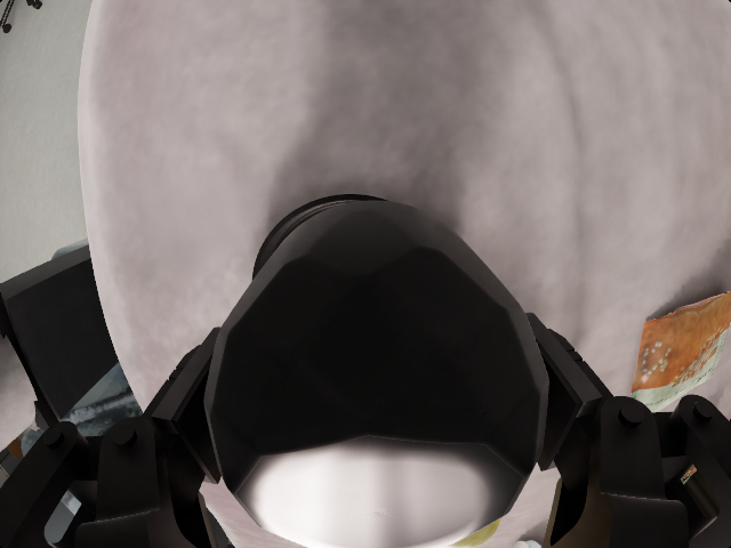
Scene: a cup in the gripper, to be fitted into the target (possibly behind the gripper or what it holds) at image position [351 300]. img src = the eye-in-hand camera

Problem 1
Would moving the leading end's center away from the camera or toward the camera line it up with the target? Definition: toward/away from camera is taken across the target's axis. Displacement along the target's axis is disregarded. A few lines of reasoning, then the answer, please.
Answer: Leading end at (373,316), target at (351,300)
Gap along the axis ≈ 21.8 mm
Pushed straight in, it lands at (372,291)
Its miss has a component of 9.6 px toward the camera
Scale that way ≈ 2.34 px/mm
Offset = 9.6 / 2.34 = 4.1 mm
Answer: away
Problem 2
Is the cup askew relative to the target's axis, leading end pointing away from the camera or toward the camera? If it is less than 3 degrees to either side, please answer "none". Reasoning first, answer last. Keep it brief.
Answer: If it were straight, the cup would be seen about 27° from end-on
It's seen about 29° from end-on
Its rear end leans 29 - 27 = 2° away from the camera, so its leading end points toward the camera
Answer: none
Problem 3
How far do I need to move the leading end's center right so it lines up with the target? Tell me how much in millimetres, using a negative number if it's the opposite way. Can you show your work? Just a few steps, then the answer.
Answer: Leading end at (373,316), target at (351,300)
Gap along the axis ≈ 21.8 mm
Pushed straight in, it lands at (372,291)
Its miss has a component of 20.9 px right
Scale that way ≈ 2.55 px/mm
Offset = 20.9 / 2.55 = 8.2 mm
Answer: -8.2
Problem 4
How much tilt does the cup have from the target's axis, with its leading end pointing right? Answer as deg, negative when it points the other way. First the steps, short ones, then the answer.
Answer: Leading end at (373,316)
50 mm back along its center line: (378,439)
If it were straight, that would be at (376,432)
The difference has a component of 2.2 px right
At about 5.17 px/mm, that's 2.2 / 5.17 = 0.4 mm
Its rear end leans asin(0.4 / 50) = 0° that way
Answer: 0
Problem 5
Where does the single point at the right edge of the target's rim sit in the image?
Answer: (448,304)
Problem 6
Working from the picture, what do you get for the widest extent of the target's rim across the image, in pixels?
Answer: 193 px
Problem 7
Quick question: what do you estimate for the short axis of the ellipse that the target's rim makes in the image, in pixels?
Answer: 177 px
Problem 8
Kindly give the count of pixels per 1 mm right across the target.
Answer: 2.5
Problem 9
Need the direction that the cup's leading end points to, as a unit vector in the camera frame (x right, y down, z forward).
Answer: [0.00, -0.37, 0.93]
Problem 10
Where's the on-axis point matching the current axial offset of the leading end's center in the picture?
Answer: (348,326)
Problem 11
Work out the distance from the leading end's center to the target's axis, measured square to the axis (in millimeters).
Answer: 9.2 mm
